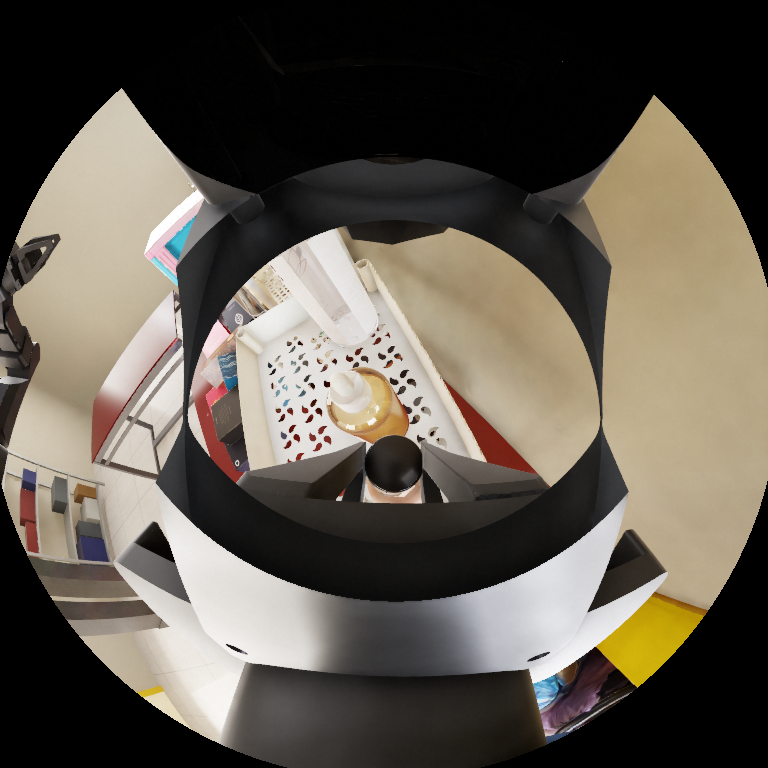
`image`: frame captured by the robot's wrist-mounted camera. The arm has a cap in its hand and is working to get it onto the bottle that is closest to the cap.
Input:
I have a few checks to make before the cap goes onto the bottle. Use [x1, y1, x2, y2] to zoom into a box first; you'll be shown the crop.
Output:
[350, 410, 450, 510]
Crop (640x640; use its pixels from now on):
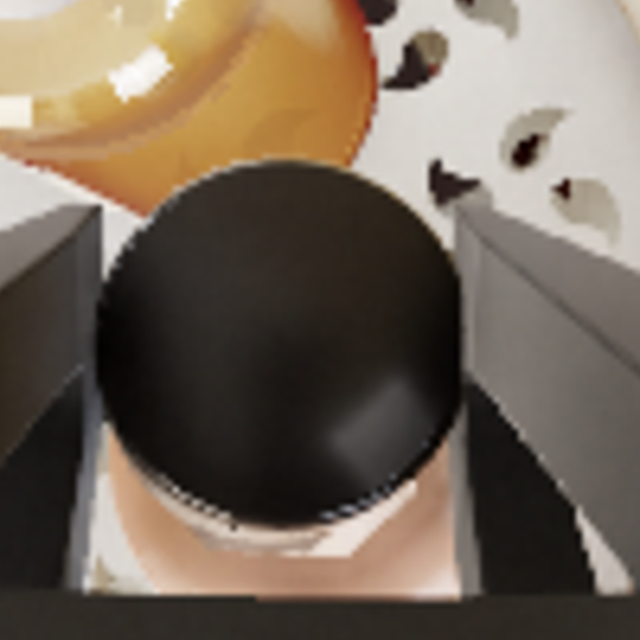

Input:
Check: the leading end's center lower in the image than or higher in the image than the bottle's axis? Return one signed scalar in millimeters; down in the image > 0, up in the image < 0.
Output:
-4

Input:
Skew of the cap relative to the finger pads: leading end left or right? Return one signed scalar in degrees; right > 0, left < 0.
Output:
0.1

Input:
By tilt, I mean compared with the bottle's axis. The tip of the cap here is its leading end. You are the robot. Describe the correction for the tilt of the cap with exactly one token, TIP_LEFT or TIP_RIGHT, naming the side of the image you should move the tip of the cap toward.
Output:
TIP_RIGHT

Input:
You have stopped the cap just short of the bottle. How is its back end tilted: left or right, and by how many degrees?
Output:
Right, 12.6°

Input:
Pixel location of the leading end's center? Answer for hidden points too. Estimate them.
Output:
(270, 376)

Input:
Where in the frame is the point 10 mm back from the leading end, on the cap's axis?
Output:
(269, 361)

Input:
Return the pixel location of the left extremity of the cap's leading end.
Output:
(102, 376)

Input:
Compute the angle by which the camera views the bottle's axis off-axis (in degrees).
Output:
13.7

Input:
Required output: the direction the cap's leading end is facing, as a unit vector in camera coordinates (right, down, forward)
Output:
[0.03, 0.41, 0.91]

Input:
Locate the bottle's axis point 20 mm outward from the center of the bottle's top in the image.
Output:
(199, 406)

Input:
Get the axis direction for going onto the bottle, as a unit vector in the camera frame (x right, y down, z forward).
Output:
[0.25, 0.39, 0.88]

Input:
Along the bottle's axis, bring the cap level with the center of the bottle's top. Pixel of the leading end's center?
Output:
(280, 381)

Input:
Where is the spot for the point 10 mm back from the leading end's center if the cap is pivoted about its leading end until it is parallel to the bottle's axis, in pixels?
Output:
(240, 362)
